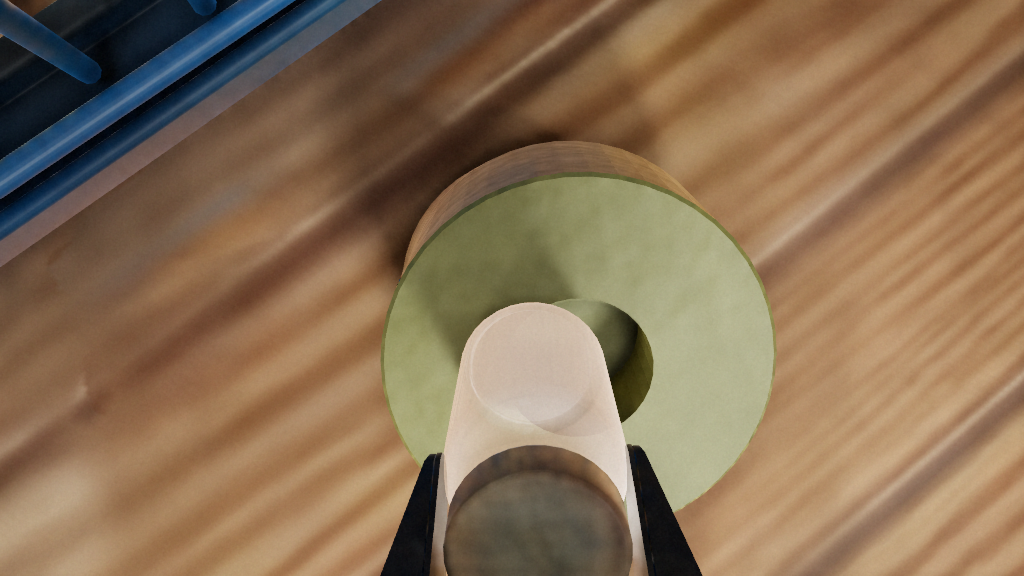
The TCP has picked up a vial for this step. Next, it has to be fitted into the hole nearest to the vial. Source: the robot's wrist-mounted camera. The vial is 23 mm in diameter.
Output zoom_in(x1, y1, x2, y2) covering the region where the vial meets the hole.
zoom_in(340, 66, 850, 576)
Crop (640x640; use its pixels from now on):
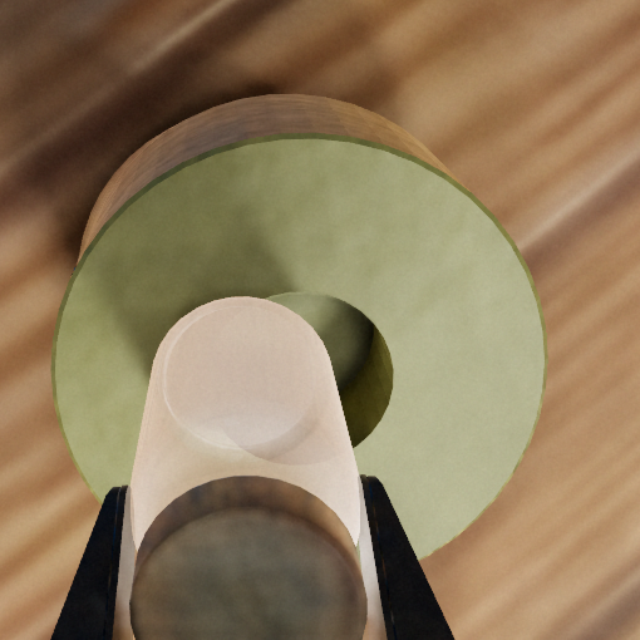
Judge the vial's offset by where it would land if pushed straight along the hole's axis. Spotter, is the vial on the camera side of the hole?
Yes
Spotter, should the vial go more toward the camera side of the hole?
No
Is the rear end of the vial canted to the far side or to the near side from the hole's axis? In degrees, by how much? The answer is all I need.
1° to the near side
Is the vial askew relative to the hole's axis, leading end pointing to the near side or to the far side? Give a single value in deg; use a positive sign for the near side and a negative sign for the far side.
-1
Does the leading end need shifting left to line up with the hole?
no
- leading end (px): (241, 377)
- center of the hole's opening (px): (299, 380)
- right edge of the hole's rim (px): (393, 369)
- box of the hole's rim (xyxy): [205, 291, 393, 465]
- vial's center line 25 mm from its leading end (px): (244, 467)
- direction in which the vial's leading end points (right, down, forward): [0.01, -0.29, 0.96]
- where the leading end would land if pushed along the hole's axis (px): (241, 369)
